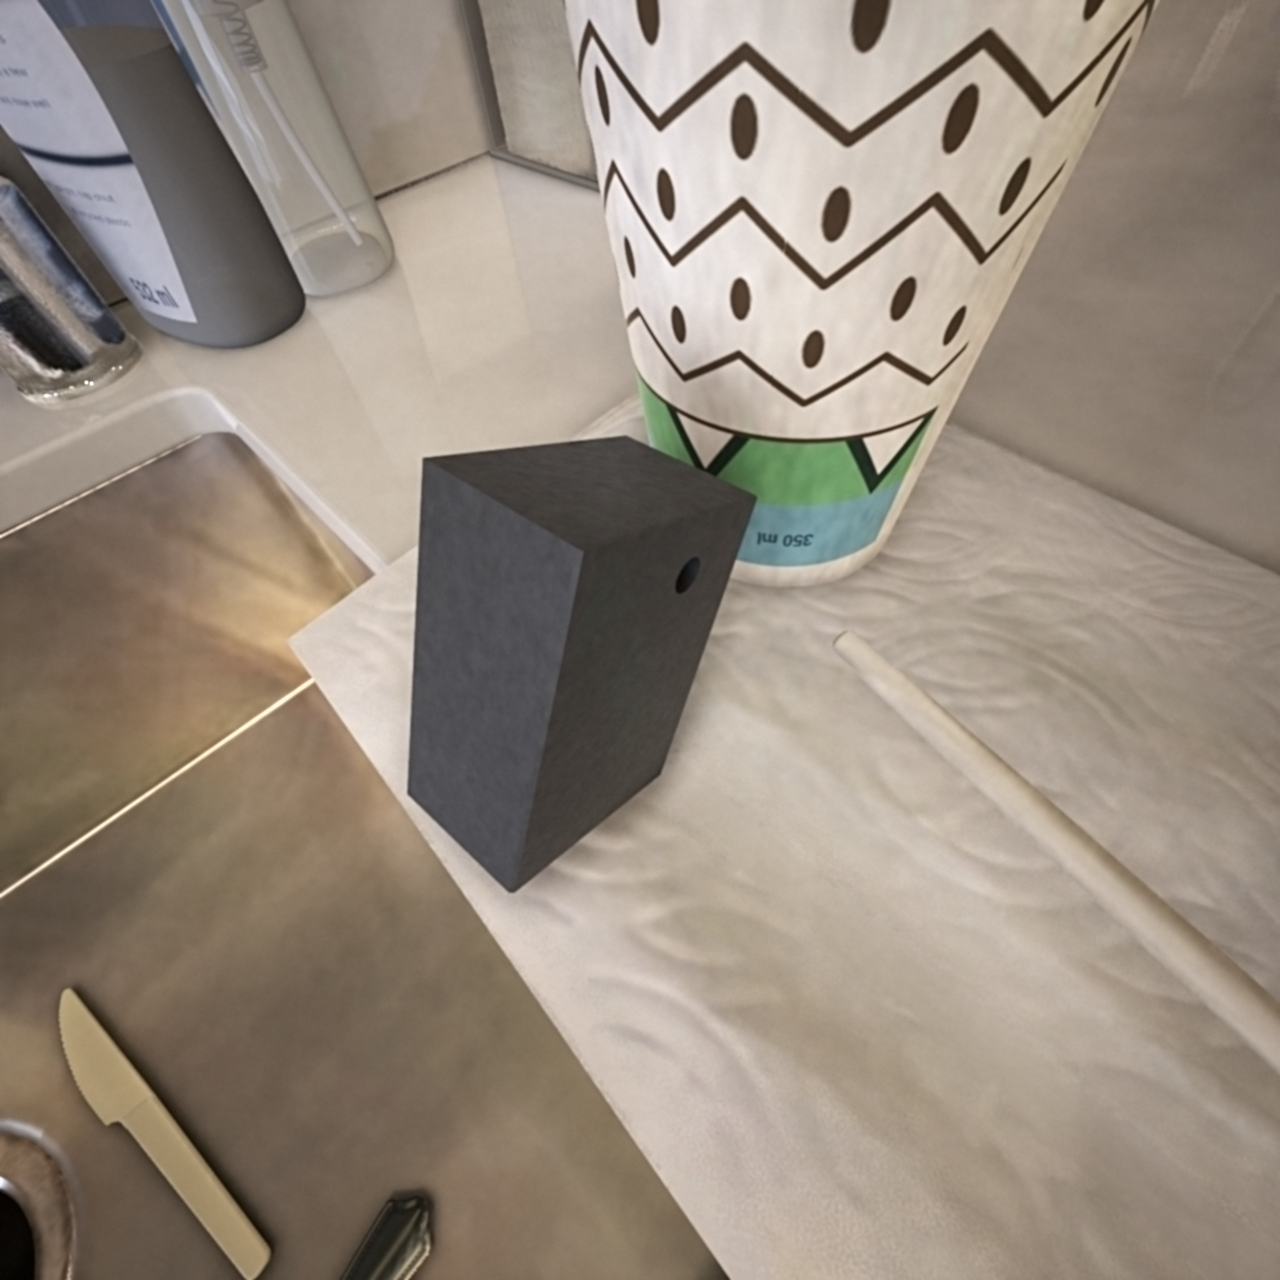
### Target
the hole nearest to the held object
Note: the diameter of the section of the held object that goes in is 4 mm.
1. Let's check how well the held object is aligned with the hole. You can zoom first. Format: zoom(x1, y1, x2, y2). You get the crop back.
zoom(540, 370, 1080, 910)
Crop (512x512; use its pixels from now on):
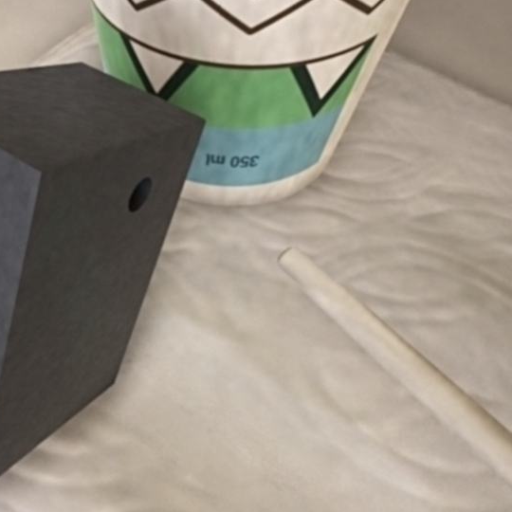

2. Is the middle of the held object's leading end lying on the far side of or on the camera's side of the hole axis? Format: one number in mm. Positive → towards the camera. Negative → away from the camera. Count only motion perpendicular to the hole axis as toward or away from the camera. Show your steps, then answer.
Leading end at (283, 253), hole at (140, 194)
Gap along the axis ≈ 22.7 mm
Pushed straight in, it lands at (147, 179)
Its miss has a component of 1.3 px towards the camera
Scale that way ≈ 2.74 px/mm
Offset = 1.3 / 2.74 = 0.5 mm
Final answer: 0.5

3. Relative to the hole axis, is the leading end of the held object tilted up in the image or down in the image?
up

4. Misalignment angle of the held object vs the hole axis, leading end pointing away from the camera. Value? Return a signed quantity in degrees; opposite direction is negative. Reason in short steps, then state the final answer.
If it were straight, the held object would be seen about 80° from end-on
It's seen about 79° from end-on
Its tail end leans 80 - 79 = 1° towards the camera, so its leading end points away from the camera
Final answer: 1

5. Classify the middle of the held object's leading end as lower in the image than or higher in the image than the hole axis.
higher

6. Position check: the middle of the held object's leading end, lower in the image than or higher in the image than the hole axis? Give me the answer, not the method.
higher
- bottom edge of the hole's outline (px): (130, 212)
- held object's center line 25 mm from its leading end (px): (444, 399)
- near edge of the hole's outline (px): (132, 191)
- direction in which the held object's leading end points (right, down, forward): [-0.62, -0.68, 0.40]
